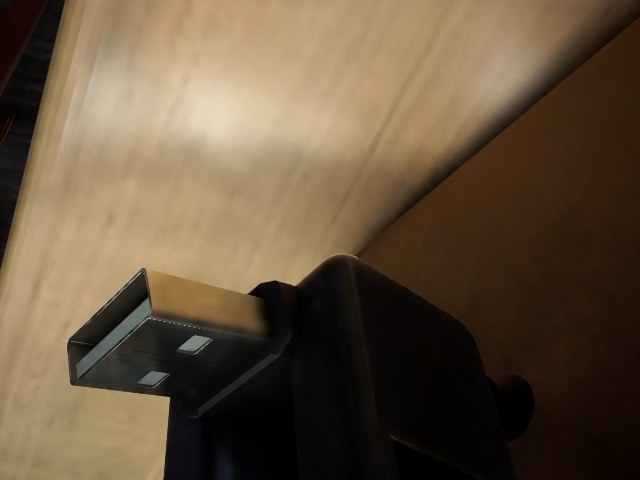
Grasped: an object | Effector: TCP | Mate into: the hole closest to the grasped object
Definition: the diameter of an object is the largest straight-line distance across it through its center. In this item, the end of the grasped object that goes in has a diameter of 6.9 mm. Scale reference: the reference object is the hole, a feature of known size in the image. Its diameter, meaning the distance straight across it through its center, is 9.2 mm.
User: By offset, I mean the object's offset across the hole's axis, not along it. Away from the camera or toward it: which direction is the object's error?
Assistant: Away from the camera.

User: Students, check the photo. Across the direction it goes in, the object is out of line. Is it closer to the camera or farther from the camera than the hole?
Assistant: Farther

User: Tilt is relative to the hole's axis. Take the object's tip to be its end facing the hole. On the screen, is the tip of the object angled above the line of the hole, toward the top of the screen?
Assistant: Yes

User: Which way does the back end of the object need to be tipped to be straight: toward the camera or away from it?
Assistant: The back end needs to be tipped away from the camera.

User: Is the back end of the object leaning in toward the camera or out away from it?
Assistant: toward
